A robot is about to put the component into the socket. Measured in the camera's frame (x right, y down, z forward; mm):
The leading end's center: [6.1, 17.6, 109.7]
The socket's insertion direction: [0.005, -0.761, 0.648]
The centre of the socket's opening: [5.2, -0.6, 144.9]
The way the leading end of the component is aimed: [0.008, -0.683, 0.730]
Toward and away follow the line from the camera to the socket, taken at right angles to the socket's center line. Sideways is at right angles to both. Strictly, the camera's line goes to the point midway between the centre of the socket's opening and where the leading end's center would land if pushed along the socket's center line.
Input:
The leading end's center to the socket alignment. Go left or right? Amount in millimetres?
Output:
Left, 1.9 mm

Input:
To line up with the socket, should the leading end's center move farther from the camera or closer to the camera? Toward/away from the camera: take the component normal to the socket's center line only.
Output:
Farther

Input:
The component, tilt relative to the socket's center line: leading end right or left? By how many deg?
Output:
0°

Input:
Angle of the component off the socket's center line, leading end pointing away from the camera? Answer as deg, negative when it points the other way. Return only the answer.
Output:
+6
